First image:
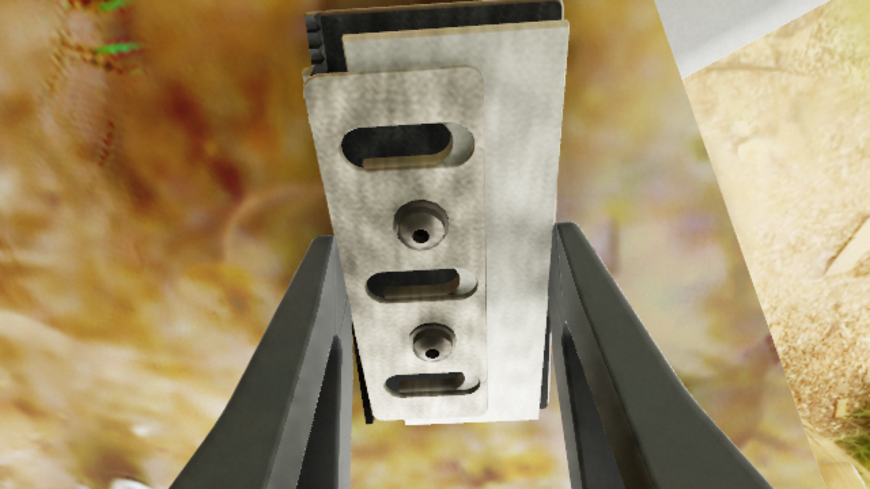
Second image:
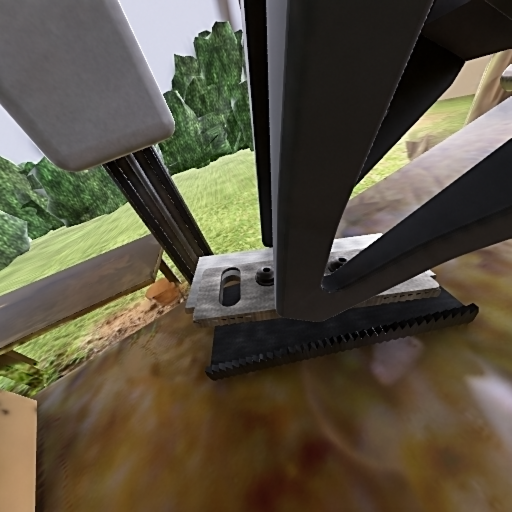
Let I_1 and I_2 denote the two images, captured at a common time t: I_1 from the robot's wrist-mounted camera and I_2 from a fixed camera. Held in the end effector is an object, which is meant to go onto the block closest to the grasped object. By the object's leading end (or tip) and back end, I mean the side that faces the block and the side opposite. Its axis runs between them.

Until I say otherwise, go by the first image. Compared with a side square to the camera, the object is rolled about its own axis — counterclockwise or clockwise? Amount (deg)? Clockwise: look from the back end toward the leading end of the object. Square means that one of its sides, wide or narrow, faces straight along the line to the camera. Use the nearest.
1.5 deg counterclockwise
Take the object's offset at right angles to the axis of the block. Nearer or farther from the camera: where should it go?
farther
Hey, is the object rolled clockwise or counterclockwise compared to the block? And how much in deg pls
1.1 deg clockwise
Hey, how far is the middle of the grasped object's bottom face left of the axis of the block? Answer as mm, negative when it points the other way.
0.0
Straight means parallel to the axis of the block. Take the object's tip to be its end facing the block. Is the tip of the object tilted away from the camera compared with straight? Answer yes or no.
no
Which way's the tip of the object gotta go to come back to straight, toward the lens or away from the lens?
Away
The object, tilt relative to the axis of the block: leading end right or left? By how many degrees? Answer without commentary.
1.3 deg left
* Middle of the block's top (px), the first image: [447, 244]
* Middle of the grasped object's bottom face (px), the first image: [447, 268]
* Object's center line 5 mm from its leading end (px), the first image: [448, 287]
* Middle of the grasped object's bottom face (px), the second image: [301, 275]
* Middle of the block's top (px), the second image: [311, 297]
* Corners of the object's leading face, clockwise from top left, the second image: [200, 262], [379, 238], [450, 295], [182, 331]
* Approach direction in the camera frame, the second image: [0.30, 0.76, 0.58]
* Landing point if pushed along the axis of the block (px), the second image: [306, 298]
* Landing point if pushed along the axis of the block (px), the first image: [447, 235]
